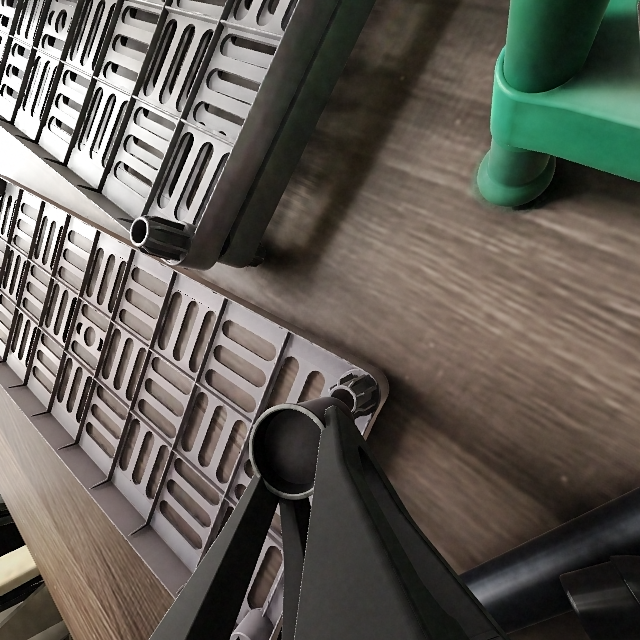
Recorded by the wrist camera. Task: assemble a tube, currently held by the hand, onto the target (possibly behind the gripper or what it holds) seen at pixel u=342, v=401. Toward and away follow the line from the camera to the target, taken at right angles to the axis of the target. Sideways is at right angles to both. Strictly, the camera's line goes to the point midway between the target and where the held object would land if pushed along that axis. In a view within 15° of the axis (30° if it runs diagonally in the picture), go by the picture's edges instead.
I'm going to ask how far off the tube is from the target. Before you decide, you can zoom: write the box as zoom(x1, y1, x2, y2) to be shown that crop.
zoom(220, 340, 370, 490)
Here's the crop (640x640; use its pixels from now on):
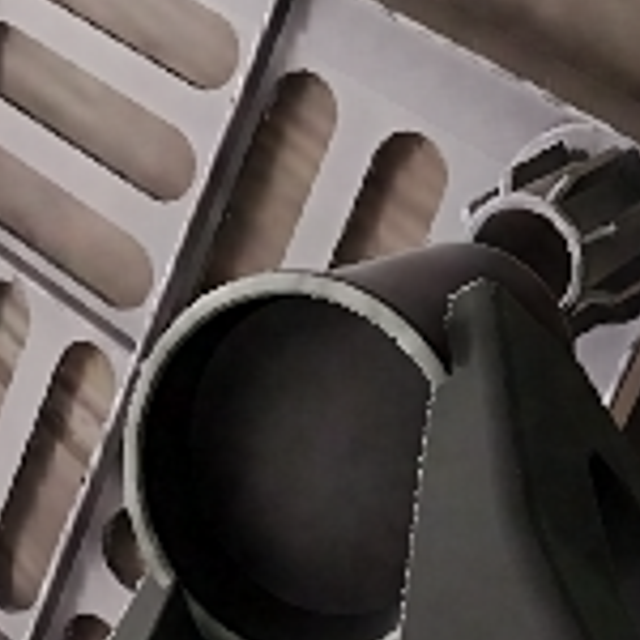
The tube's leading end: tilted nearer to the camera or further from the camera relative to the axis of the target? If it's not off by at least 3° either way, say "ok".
further
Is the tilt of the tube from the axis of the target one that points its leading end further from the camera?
yes
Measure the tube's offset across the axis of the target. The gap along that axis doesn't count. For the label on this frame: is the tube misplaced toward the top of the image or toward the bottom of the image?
Bottom
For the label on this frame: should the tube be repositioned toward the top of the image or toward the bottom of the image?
Top
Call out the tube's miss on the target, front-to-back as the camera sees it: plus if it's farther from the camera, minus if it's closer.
+4.9 mm
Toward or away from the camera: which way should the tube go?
Toward the camera
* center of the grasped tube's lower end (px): (466, 356)
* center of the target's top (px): (521, 262)
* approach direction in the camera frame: [0.45, 0.03, 0.89]
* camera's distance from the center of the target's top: 14.7 cm
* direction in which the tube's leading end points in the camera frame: [0.33, 0.10, 0.94]
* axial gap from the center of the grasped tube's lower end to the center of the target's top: 10.9 mm
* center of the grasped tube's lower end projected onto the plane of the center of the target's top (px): (510, 330)
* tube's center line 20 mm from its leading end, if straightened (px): (367, 418)
